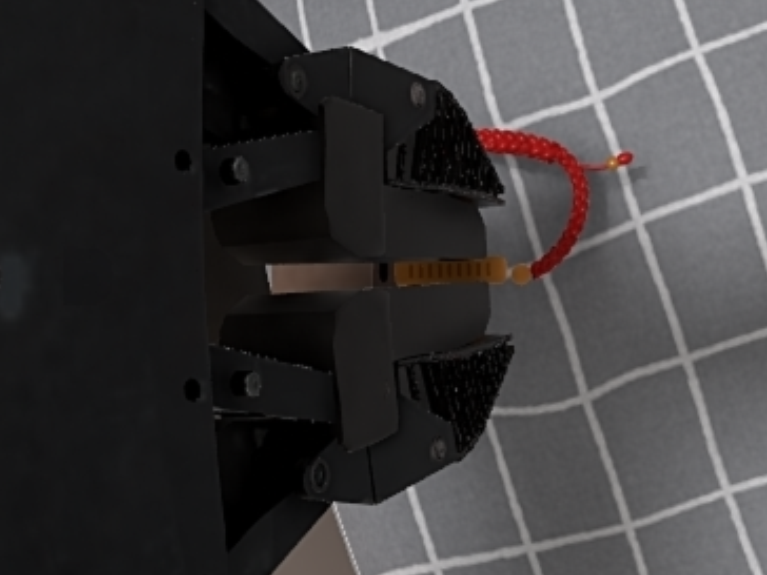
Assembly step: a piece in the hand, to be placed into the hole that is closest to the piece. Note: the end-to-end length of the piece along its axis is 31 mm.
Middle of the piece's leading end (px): [395, 272]
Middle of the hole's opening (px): [383, 266]
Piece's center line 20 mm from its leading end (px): [468, 270]
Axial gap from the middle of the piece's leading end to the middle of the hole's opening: 4 mm
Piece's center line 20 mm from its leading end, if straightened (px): [462, 271]
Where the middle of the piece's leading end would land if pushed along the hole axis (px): [380, 272]

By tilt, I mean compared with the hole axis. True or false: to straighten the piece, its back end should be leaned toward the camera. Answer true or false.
true

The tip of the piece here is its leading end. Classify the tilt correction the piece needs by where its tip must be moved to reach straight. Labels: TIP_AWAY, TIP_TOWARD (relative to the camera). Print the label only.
TIP_AWAY

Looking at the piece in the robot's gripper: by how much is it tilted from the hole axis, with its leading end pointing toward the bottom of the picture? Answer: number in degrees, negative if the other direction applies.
1
